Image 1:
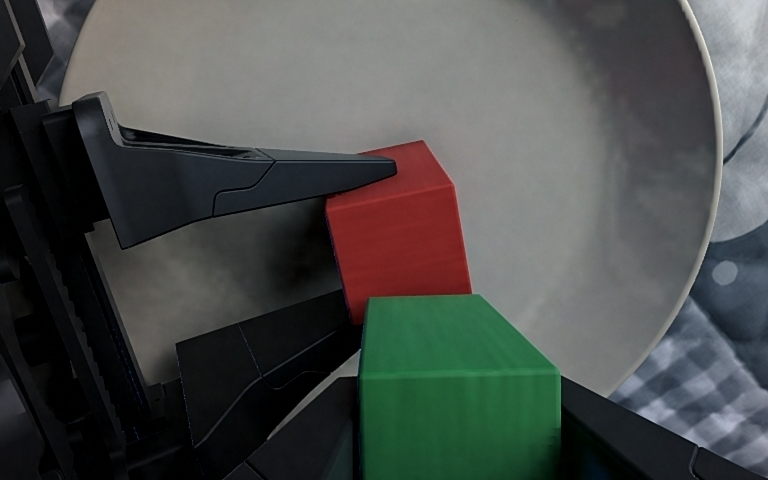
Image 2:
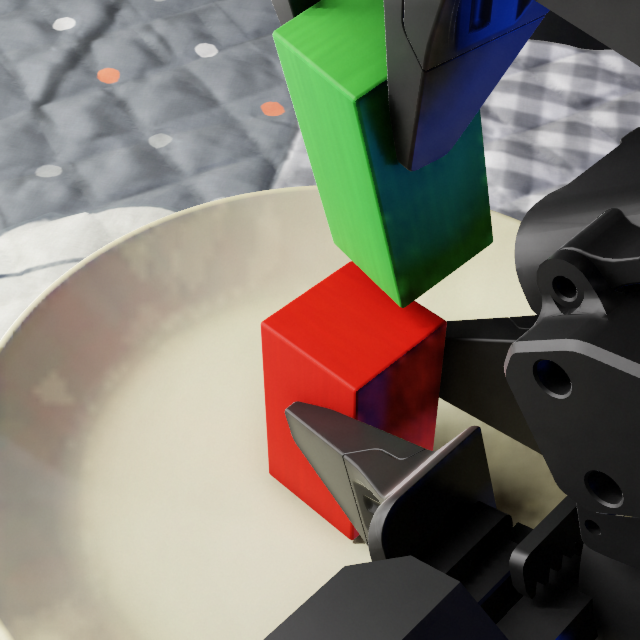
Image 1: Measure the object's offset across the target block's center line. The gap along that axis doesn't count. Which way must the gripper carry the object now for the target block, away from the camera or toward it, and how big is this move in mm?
Toward the camera, 21 mm.

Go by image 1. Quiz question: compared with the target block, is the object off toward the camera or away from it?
Away from it

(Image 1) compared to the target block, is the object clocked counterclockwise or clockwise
clockwise

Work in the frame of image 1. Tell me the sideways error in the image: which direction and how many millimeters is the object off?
Right, 1 mm

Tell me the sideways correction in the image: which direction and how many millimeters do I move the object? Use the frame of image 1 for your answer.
Left, 1 mm

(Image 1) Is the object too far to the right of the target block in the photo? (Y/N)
Y

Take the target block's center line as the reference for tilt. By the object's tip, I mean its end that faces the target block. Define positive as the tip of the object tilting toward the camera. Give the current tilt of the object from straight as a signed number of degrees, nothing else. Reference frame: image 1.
-16

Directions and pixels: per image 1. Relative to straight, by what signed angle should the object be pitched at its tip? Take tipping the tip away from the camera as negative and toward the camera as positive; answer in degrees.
+16°

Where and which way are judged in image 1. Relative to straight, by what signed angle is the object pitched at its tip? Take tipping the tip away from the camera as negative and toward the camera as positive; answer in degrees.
-16°
